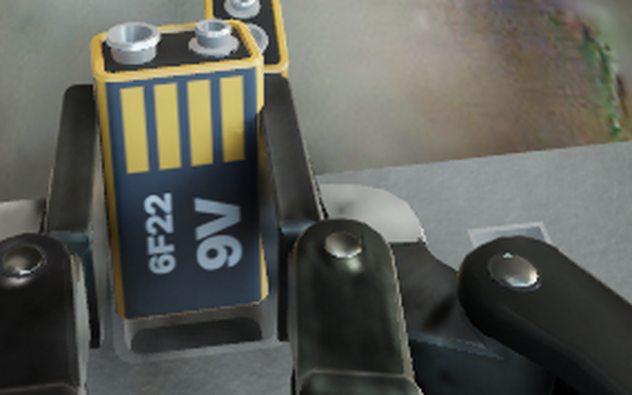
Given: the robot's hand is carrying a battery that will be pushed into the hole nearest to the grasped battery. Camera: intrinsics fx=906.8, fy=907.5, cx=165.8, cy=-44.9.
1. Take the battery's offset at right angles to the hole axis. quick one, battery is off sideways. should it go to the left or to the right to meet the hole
to the right
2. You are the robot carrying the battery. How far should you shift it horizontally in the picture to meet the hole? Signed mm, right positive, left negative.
+1.8 mm
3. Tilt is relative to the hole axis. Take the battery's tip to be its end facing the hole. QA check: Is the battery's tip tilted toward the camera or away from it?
The tip is tilted 23° toward the camera.
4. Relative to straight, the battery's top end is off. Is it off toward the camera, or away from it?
away
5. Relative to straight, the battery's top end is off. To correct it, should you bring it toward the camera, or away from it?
toward
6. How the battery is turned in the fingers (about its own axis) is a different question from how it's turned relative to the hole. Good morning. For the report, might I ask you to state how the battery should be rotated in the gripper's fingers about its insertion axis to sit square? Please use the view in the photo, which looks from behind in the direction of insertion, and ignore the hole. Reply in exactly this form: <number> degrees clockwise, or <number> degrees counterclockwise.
7 degrees clockwise
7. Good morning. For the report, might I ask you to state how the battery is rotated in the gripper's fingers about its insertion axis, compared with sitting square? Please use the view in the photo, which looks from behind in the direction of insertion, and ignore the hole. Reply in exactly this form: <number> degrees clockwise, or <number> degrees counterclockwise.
7 degrees counterclockwise
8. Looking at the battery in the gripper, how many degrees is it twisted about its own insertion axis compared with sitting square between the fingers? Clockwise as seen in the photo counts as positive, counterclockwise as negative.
-7°
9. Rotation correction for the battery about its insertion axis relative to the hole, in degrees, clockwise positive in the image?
+2
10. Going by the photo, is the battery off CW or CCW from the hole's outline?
It's off 2° CCW.
